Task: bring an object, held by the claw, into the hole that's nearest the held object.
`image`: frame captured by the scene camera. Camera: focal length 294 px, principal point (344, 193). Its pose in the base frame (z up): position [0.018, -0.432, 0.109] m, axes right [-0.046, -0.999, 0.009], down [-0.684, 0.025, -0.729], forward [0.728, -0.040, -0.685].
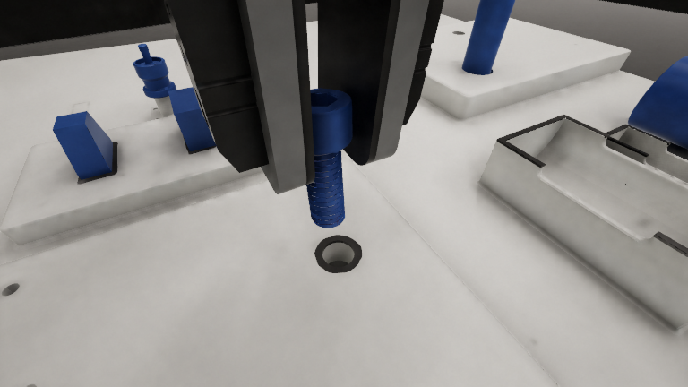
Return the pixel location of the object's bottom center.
(328, 216)
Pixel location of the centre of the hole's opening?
(338, 253)
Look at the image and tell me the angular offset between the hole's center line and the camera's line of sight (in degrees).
35°
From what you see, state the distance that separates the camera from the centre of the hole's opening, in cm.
8.3 cm
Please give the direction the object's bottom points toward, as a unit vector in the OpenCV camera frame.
[0.03, 0.79, 0.61]
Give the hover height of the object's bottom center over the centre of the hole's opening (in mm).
15 mm
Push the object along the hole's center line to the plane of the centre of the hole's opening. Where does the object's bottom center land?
(329, 254)
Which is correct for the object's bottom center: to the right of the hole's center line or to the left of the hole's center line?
left
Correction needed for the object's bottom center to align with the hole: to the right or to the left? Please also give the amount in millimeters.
right, 2 mm
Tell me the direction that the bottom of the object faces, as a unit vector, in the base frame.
[-0.10, -0.03, -0.99]
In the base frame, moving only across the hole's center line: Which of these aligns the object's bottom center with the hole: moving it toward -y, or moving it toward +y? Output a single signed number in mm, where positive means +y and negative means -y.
-2
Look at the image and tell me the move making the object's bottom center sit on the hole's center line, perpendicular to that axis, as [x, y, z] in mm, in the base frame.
[0.2, -2.4, 0.0]
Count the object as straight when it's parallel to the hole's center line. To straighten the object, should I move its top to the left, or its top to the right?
Top to the right
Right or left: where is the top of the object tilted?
left
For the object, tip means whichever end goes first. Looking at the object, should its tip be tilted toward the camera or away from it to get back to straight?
away
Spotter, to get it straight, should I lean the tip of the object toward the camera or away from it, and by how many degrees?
Away from the camera, 6°
